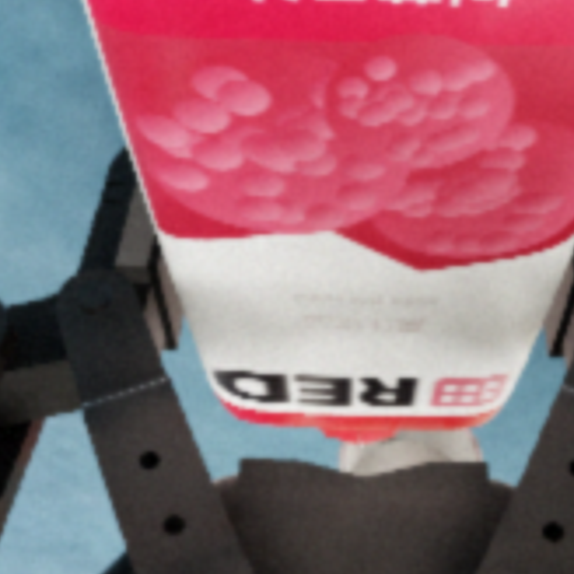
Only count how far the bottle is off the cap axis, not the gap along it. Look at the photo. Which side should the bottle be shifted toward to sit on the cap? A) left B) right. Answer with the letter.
B

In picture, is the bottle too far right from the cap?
No

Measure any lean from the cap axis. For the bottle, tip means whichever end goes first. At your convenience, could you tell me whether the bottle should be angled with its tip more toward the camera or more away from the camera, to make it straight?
Toward

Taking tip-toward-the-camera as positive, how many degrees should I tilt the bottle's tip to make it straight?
11.0 degrees

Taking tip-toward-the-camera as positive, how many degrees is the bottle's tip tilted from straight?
-11.0 degrees

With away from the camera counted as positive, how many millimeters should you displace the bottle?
-11.2 mm

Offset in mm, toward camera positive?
-11.2 mm
